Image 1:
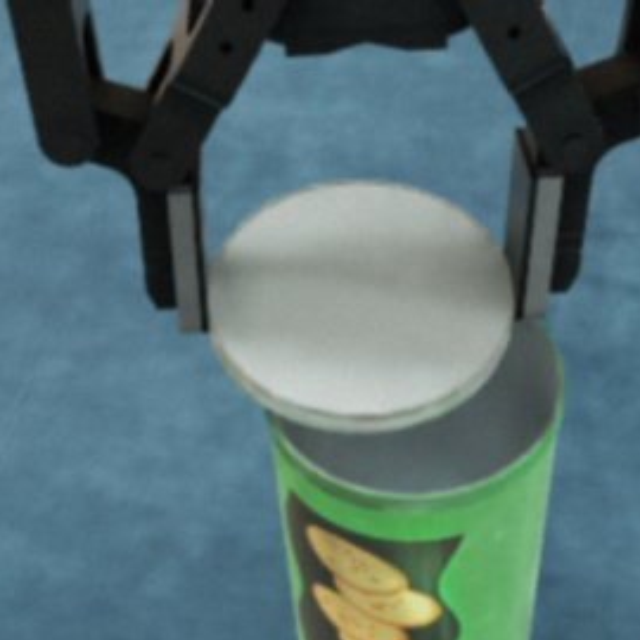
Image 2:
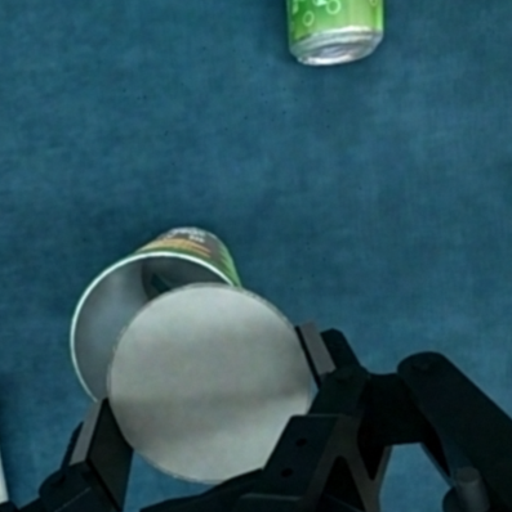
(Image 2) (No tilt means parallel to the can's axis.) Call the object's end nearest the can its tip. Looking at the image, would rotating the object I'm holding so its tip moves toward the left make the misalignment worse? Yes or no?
No

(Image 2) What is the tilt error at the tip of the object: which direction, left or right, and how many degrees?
Right, 5°

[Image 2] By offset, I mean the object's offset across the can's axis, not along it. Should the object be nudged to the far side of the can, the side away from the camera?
No

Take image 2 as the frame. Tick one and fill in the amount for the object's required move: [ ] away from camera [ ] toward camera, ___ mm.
Toward camera, 9 mm

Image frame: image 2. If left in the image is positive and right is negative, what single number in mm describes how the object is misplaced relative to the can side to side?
-18 mm

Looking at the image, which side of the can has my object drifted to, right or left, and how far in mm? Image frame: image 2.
Right, 18 mm

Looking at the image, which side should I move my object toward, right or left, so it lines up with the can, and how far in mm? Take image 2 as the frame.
Left, 18 mm

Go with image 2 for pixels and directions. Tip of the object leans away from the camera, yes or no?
Yes

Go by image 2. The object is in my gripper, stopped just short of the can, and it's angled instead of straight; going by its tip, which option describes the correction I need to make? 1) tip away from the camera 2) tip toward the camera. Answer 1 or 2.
2

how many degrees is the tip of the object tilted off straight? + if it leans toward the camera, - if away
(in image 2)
-2°
